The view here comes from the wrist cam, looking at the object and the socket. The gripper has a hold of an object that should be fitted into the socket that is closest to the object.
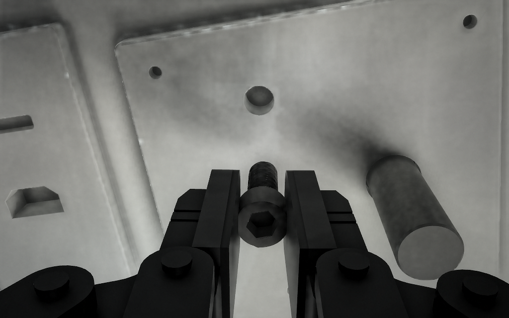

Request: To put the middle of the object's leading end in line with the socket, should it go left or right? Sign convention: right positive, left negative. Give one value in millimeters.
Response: -3.6
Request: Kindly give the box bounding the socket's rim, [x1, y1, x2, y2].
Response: [244, 86, 273, 114]
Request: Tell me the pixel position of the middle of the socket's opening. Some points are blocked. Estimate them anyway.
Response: (258, 100)
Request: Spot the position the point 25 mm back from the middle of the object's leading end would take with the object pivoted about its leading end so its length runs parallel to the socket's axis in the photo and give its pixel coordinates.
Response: (259, 216)
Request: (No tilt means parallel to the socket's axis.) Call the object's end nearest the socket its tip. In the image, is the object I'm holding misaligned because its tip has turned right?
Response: No
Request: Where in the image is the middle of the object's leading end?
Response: (263, 174)
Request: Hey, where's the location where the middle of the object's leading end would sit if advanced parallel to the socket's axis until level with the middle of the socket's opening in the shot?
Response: (264, 155)
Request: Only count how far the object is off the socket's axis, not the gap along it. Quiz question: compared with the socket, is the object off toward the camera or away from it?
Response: Away from it
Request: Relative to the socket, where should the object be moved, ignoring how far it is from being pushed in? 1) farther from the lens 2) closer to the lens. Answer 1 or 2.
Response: 2
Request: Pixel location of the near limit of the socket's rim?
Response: (260, 86)
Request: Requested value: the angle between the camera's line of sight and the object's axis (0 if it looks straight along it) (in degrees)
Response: 25°
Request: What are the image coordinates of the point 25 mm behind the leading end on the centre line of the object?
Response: (262, 217)
